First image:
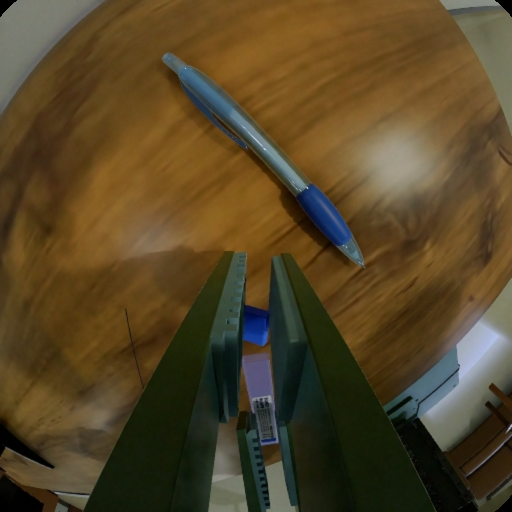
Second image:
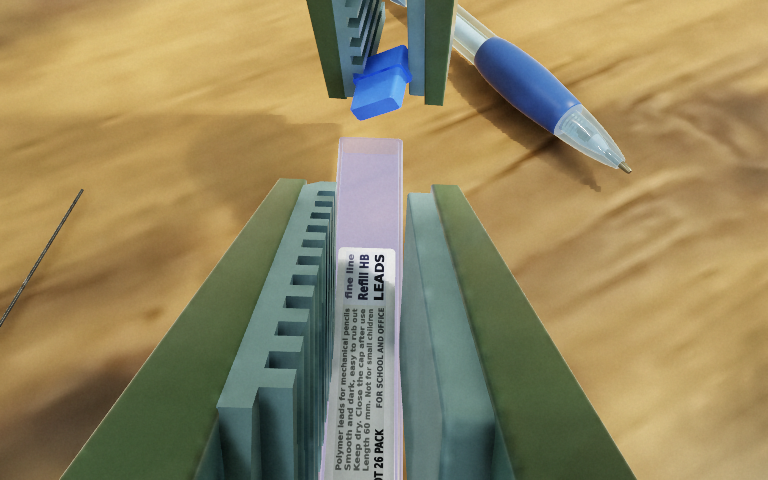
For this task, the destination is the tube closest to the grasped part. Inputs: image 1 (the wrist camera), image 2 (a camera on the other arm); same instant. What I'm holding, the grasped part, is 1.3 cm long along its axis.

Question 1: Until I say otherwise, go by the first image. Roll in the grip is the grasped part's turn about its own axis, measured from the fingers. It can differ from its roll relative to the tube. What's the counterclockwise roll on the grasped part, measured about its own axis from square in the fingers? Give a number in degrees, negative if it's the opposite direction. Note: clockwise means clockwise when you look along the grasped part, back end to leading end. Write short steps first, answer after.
Across its leading end, its midline runs from (242,336) to (265,344)
Square in the fingers, that would run from (241,340) to (266,340)
So it's rolled about 28° clockwise
Answer: -28
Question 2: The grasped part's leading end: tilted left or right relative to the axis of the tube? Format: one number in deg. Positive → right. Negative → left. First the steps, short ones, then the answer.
Leading end at (254,340)
10 mm back along its center line: (254,317)
If it were straight, that would be at (250,317)
The difference has a component of 4.3 px right
At about 2.93 px/mm, that's 4.3 / 2.93 = 1.5 mm
Its back end leans asin(1.5 / 10) = 9° that way, so its leading end points left
Answer: -9
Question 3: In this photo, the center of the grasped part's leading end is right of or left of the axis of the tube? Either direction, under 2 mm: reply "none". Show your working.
Leading end at (254,340), tube at (255,357)
Gap along the axis ≈ 8.7 mm
Pushed straight in, it lands at (256,357)
Its miss has a component of 1.5 px right
Scale that way ≈ 2.62 px/mm
Offset = 1.5 / 2.62 = 0.6 mm
Answer: none
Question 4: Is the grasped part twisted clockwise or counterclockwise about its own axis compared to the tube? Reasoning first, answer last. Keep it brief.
Across its leading end, its midline runs from (242,336) to (265,344)
Matched to the tube, that would run from (241,340) to (266,340)
So it's rolled about 33° clockwise
Answer: clockwise
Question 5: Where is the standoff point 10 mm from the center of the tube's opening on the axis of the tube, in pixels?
(252,337)
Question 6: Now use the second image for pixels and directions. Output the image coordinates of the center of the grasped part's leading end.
(375,109)
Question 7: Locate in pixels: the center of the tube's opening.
(370,146)
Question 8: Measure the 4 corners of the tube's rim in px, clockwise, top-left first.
(342,138), (399,140), (398,155), (342,153)
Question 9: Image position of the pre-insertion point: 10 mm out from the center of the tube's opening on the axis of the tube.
(372,104)
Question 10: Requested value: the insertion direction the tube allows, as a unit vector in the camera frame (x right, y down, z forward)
[-0.01, 0.84, -0.54]
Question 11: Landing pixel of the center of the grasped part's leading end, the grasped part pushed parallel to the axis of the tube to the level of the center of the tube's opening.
(374,146)
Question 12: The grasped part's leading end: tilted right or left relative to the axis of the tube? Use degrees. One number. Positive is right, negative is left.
-8
